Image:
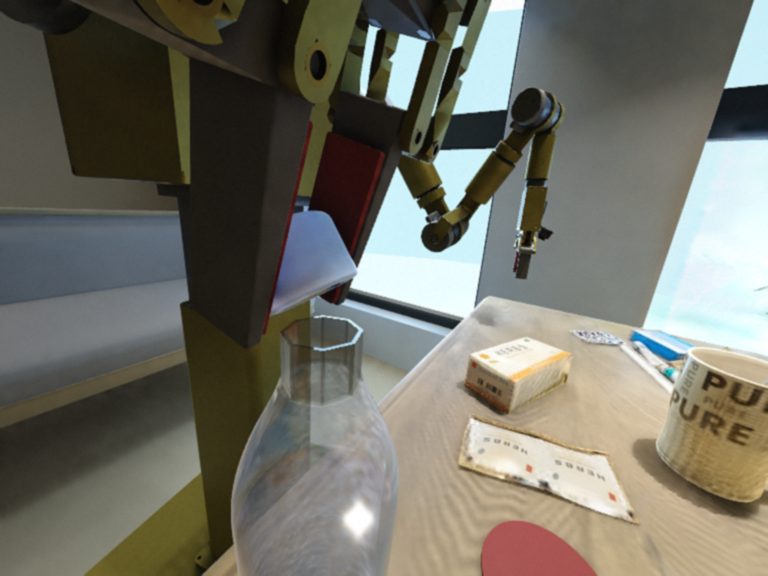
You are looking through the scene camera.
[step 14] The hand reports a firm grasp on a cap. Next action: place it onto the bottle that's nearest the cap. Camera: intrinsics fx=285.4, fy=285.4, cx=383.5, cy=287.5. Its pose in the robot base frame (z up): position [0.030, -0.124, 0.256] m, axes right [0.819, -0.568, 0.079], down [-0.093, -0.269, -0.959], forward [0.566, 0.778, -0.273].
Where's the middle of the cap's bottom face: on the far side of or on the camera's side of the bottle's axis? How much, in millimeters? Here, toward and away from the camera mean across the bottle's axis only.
Far side, 1.8 mm
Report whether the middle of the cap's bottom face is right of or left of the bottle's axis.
Left
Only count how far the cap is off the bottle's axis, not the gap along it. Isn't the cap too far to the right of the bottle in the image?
No
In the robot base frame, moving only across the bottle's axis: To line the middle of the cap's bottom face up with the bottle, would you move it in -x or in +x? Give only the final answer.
+x
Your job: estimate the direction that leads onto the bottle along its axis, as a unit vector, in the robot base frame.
[0.00, 0.00, -1.00]
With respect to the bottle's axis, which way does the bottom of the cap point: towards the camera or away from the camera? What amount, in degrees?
Towards, 20°
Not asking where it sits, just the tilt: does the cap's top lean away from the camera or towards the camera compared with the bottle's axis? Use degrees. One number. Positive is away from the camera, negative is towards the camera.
20
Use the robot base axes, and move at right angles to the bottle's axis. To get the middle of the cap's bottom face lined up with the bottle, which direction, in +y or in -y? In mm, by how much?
-y, 2.8 mm
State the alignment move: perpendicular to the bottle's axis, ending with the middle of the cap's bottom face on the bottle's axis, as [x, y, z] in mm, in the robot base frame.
[1.9, -2.8, 0.0]
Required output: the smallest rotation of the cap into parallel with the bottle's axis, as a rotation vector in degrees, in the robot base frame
[28, 17, 0]
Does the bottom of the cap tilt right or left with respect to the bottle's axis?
Right
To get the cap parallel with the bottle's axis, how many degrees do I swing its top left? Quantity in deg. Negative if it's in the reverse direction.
-26
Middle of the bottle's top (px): (322, 330)
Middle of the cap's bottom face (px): (314, 296)
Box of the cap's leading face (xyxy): [265, 274, 359, 318]
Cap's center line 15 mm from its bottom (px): (293, 253)
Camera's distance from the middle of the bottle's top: 9.6 cm
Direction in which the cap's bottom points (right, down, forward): [0.43, 0.90, 0.03]
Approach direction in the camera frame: [-0.08, 0.96, 0.27]
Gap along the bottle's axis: 11.3 mm
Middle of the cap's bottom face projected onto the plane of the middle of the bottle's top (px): (314, 328)
